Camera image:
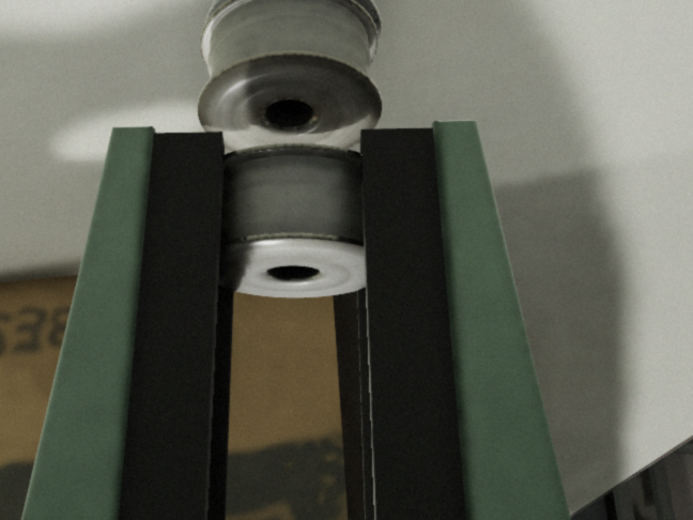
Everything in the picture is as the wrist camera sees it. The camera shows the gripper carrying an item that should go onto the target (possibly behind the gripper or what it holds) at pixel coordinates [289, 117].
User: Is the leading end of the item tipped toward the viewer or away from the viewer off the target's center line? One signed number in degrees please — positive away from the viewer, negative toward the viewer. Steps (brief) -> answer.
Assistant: Leading end at [293, 176]
10 mm back along its center line: [293, 259]
If it were straight, that would be at [294, 253]
The difference has a component of 7.5 px away from the viewer
At about 4.26 px/mm, that's 7.5 / 4.26 = 1.8 mm
Its tail end leans asin(1.8 / 10) = 10° that way, so its leading end points toward the viewer
Answer: -10
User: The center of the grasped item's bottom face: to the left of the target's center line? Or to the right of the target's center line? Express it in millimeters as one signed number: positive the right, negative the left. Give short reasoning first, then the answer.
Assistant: Leading end at [293, 176], target at [289, 117]
Gap along the axis ≈ 8.7 mm
Pushed straight on, it lands at [292, 114]
Its miss has a component of 3.6 px to the right
Scale that way ≈ 8.42 px/mm
Offset = 3.6 / 8.42 = 0.4 mm
Answer: 0.4
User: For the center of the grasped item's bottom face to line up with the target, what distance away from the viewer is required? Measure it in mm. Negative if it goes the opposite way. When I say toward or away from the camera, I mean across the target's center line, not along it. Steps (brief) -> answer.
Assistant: Leading end at [293, 176], target at [289, 117]
Gap along the axis ≈ 8.7 mm
Pushed straight on, it lands at [292, 114]
Its miss has a component of 2.9 px toward the viewer
Scale that way ≈ 4.93 px/mm
Offset = 2.9 / 4.93 = 0.6 mm
Answer: 0.6
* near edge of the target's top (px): [288, 58]
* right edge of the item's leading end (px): [390, 176]
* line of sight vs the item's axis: 68°
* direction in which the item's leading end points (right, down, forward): [0.03, -0.94, 0.34]
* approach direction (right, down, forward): [0.04, -0.86, 0.50]
